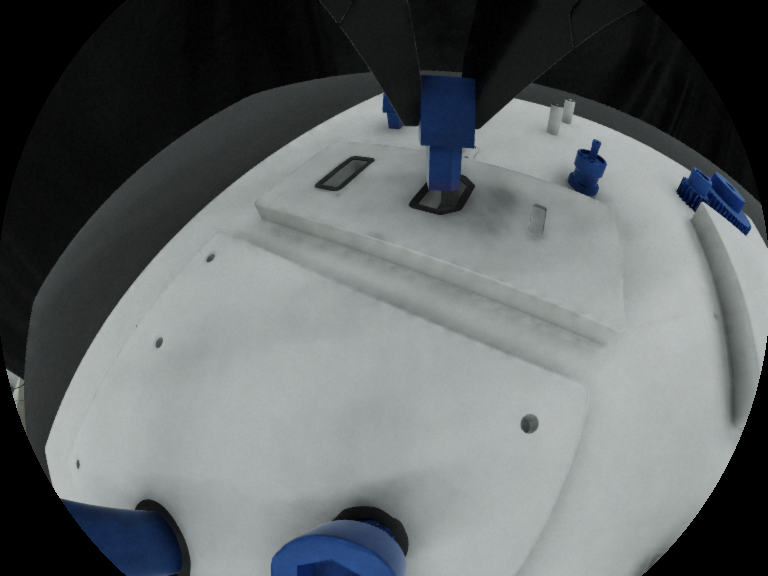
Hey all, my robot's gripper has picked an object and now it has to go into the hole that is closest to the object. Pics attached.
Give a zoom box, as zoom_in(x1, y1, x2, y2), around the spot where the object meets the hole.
zoom_in(320, 40, 540, 260)
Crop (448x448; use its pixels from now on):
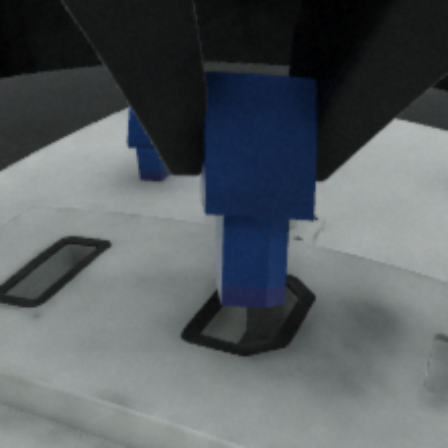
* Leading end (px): (247, 290)
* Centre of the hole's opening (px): (255, 307)
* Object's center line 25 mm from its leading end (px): (250, 103)
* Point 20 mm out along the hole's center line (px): (257, 178)
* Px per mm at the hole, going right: 6.9
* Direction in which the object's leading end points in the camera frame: [0.04, 0.81, 0.59]
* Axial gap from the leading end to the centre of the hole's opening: 5.3 mm
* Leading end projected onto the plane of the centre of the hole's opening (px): (246, 323)
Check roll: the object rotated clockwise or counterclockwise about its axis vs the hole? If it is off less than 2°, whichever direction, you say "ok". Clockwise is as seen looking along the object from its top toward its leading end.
Counterclockwise
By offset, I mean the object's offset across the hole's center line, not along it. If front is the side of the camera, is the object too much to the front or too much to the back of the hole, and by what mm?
Too much to the front, 4.1 mm.
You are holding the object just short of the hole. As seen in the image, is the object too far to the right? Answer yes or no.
No
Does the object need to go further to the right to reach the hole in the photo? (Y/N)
Y
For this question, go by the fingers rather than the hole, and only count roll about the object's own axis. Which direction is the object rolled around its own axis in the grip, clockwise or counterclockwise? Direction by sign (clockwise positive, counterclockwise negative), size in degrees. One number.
2.0
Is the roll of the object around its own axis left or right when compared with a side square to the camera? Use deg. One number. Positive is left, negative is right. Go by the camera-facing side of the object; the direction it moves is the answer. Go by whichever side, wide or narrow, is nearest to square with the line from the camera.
-6.1
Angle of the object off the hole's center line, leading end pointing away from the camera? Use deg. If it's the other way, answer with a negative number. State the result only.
-18.6
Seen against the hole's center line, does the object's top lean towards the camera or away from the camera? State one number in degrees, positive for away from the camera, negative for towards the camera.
18.6
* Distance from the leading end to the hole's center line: 4.3 mm
